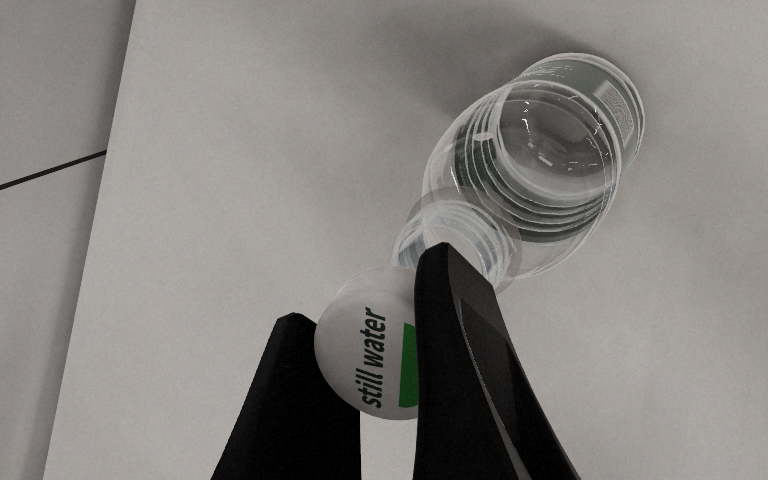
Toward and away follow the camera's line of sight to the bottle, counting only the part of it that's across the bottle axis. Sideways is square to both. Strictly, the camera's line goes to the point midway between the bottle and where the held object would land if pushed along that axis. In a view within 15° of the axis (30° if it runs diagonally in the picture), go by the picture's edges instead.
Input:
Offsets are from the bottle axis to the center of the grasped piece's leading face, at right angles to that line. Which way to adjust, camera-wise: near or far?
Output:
Near.

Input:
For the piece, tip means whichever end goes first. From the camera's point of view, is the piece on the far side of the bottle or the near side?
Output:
The far side

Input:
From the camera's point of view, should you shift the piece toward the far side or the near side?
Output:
The near side

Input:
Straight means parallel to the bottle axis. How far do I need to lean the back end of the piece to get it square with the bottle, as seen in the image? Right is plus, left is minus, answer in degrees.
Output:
-6°

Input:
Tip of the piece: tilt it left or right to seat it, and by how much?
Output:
Right by 6°

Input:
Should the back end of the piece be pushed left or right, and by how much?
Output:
Left, 6°
